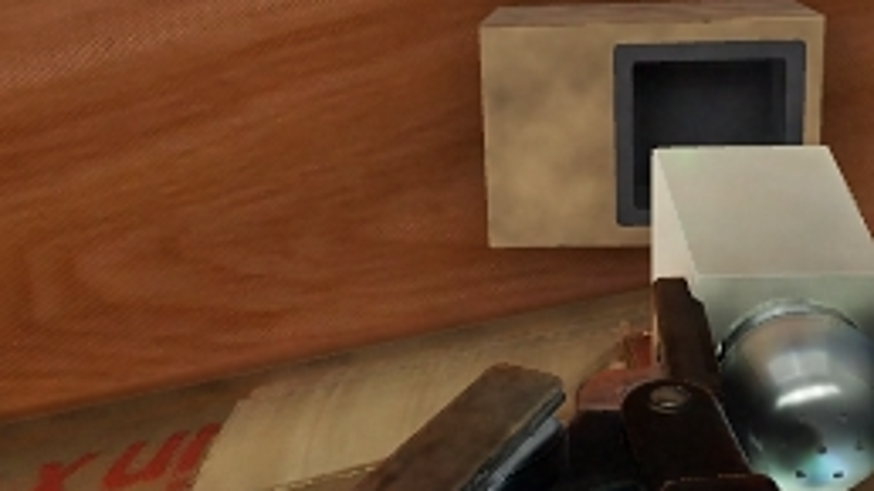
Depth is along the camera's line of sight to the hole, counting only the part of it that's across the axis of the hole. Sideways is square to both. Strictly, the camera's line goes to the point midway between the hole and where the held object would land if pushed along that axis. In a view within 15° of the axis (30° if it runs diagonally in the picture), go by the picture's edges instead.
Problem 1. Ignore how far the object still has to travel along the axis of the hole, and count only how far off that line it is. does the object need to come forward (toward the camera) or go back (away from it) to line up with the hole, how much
forward, 11.5 mm
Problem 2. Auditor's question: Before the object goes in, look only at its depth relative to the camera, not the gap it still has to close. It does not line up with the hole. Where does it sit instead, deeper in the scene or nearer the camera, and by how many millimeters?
Deeper in the scene, 11.5 mm
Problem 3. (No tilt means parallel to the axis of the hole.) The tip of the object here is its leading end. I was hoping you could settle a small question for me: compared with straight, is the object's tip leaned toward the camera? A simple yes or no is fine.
Yes
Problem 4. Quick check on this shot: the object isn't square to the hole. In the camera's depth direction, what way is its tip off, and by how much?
Toward the camera, 3.7°
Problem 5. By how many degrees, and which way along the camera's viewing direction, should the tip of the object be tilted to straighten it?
3.7° away from the camera
